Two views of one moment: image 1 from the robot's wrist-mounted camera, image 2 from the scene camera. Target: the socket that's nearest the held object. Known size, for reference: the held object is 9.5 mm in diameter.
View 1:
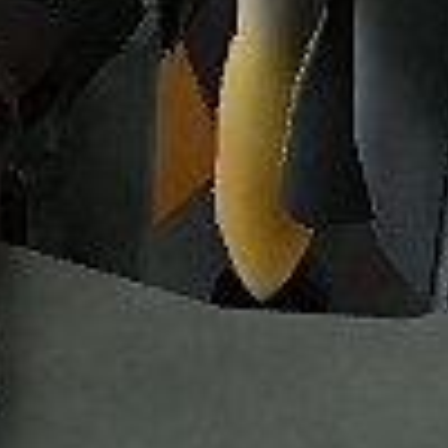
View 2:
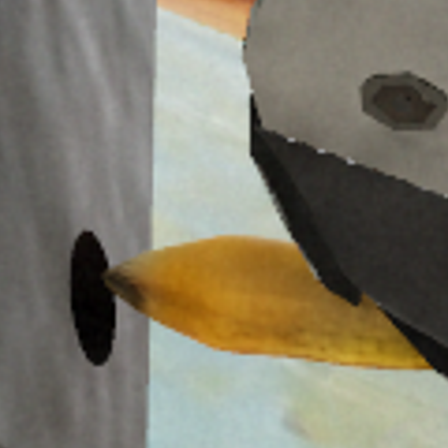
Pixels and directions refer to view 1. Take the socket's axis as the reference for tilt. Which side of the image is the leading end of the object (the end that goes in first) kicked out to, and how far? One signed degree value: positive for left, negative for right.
12°

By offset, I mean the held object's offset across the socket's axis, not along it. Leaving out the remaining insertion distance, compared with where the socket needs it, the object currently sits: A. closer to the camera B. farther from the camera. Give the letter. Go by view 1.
A

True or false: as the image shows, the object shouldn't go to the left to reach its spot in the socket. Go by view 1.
True

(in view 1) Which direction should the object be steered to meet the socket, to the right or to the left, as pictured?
It should be steered to the right.

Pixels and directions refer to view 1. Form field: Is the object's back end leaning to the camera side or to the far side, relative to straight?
The back end leans 7° to the far side.

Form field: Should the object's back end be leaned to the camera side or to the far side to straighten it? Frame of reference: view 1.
The back end should be leaned 7° to the camera side.
